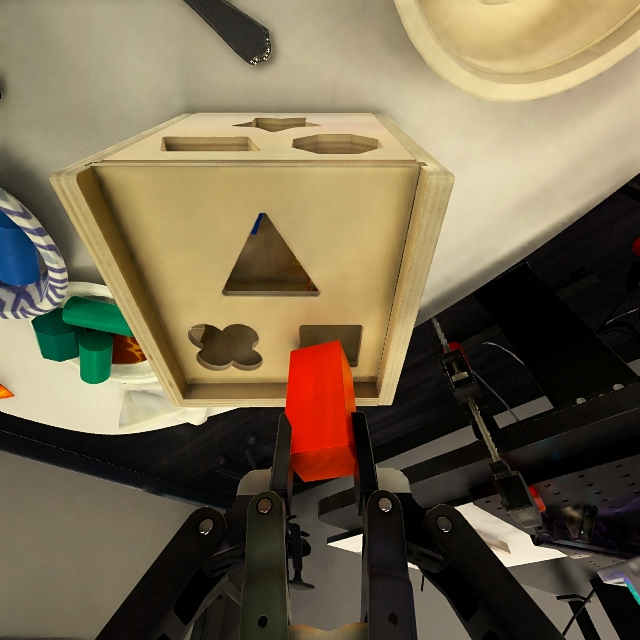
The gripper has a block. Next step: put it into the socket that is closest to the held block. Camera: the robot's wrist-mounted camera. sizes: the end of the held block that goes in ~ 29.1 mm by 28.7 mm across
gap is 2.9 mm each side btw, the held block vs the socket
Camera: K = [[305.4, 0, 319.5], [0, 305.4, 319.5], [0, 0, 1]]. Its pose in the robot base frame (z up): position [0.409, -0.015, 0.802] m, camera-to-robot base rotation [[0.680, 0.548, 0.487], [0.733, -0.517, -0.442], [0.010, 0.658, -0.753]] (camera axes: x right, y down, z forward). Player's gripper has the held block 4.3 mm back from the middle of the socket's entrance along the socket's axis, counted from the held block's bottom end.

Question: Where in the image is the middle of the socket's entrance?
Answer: [330, 347]
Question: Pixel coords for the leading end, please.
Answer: [322, 361]
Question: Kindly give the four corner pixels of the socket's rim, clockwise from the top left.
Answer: [299, 325], [363, 324], [357, 367], [301, 367]
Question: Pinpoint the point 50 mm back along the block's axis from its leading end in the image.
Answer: [324, 443]
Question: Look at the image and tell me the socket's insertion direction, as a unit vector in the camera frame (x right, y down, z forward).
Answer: [-0.01, -0.66, 0.75]
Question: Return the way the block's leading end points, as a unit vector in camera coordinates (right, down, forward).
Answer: [-0.02, -0.65, 0.76]
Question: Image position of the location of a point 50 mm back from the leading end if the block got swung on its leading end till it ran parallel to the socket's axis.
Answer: [323, 443]
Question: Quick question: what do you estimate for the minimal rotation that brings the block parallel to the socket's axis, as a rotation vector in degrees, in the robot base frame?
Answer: [0, 0, 0]
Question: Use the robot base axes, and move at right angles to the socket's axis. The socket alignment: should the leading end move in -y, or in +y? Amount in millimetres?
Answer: +y, 8.3 mm
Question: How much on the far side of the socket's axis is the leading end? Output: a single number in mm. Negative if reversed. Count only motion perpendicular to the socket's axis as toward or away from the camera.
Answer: 6.7
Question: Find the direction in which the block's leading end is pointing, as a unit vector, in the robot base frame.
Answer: [0.00, -0.01, -1.00]
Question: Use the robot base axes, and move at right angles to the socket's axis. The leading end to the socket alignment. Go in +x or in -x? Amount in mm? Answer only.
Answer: -x, 1.7 mm
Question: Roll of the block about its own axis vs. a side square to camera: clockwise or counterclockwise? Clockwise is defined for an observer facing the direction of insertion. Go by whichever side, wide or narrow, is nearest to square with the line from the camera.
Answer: Counterclockwise
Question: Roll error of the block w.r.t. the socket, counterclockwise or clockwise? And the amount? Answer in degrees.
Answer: Counterclockwise, 18°
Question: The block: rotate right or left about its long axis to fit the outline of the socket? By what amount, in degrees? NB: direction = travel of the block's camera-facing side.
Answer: Right, 18°
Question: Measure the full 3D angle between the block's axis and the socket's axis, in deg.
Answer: 0°
